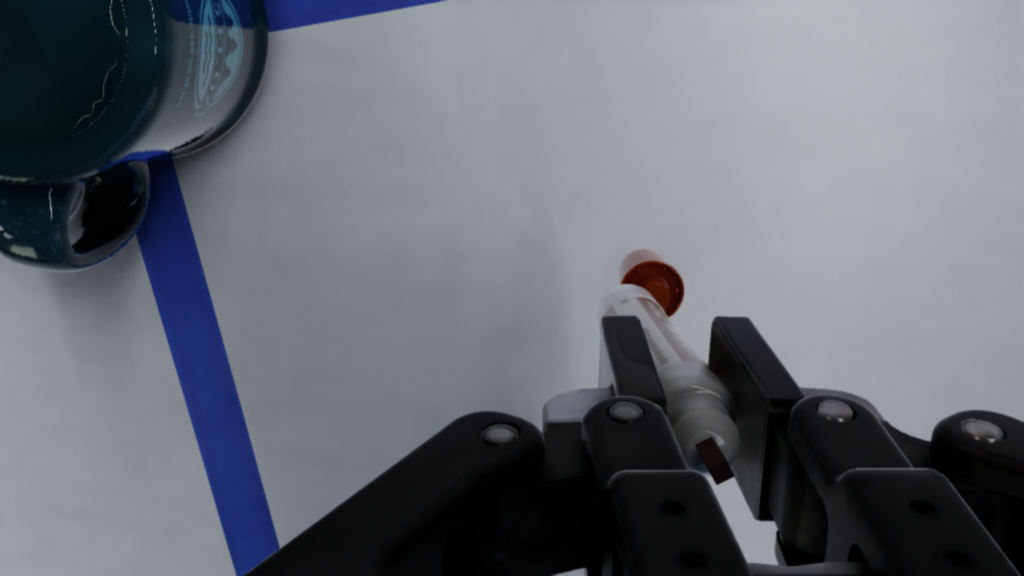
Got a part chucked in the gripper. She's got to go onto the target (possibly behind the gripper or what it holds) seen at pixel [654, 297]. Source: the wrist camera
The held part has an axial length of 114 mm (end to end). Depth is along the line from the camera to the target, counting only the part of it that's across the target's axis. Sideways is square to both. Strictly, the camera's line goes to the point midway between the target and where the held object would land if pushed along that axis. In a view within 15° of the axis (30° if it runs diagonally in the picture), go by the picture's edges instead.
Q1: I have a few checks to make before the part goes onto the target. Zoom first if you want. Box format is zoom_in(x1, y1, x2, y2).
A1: zoom_in(530, 240, 670, 380)
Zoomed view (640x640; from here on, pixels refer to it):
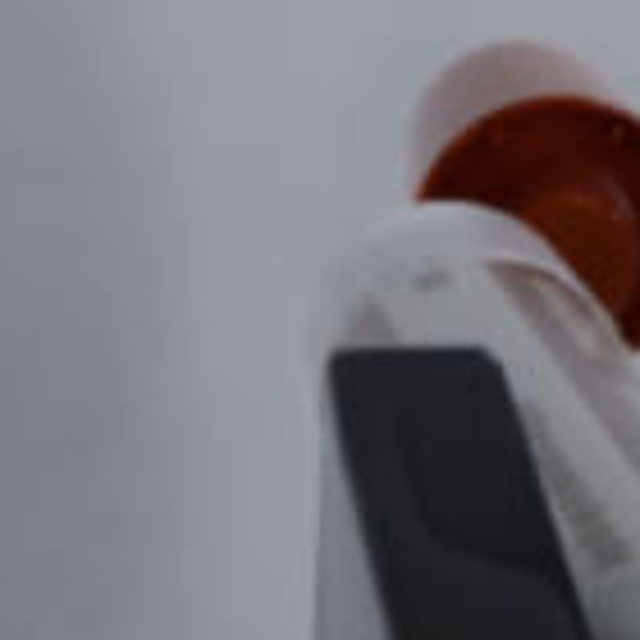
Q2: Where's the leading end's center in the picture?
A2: [440, 344]
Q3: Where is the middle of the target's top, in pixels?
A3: [568, 264]
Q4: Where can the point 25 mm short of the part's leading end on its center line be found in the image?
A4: [498, 441]
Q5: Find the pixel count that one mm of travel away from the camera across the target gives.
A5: 15.7
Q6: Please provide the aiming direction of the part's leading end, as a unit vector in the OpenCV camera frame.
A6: [0.00, -0.18, 0.98]
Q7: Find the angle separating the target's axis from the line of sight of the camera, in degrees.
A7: 18 degrees
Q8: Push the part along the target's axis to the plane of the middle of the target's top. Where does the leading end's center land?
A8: [436, 332]
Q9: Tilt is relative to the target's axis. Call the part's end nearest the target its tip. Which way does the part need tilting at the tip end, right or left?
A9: Right
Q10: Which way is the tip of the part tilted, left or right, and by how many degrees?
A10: Left, 4 degrees
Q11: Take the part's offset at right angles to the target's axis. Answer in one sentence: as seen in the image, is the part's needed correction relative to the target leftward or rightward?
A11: Its needed correction is rightward.
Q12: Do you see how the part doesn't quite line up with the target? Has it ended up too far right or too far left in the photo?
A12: It's ended up too far left.
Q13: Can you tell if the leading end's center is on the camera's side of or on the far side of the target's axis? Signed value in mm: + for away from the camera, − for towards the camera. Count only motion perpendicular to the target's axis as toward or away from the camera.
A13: 1.2
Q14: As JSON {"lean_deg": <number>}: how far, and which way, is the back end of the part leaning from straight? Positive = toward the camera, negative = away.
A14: {"lean_deg": 4}
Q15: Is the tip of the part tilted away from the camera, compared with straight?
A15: Yes
